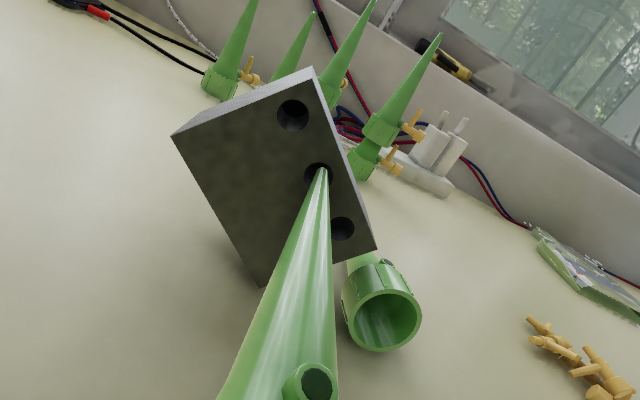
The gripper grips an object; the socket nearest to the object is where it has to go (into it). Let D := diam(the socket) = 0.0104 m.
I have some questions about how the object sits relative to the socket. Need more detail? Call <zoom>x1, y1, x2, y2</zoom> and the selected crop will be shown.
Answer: <zoom>250, 120, 350, 220</zoom>
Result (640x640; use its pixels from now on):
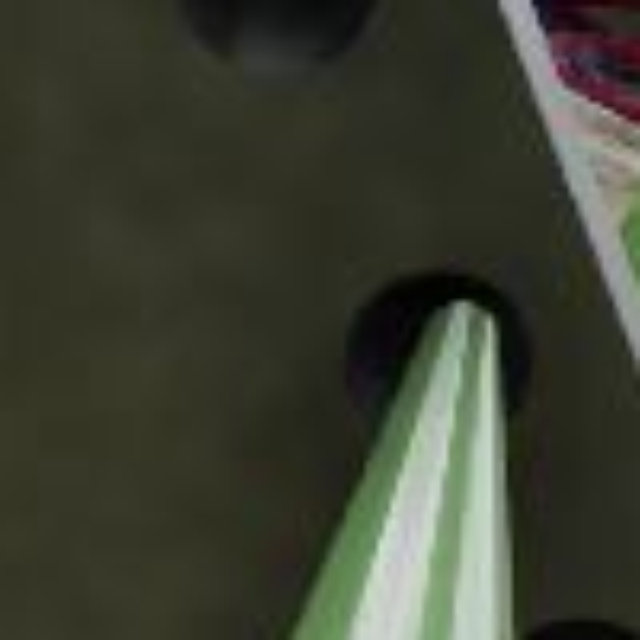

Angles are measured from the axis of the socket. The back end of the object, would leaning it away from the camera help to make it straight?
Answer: No

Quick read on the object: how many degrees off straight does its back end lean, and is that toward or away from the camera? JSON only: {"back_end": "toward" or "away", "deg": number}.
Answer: {"back_end": "away", "deg": 9}

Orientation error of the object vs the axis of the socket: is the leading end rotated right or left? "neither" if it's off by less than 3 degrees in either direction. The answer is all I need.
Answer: right

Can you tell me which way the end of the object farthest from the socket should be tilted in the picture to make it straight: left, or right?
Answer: Right

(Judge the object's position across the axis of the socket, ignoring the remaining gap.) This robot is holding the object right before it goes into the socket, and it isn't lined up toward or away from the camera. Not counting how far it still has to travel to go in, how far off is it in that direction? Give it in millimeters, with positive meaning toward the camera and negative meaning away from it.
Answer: +3 mm

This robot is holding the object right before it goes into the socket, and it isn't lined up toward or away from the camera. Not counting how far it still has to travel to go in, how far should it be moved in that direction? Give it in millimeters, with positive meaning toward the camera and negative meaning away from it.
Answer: -3 mm
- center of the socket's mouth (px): (438, 361)
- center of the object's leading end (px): (464, 324)
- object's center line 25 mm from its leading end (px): (410, 611)
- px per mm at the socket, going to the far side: 17.1
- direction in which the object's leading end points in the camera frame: [0.10, -0.57, 0.81]
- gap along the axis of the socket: 2 mm
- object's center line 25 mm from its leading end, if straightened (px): (479, 532)
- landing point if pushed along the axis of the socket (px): (463, 309)
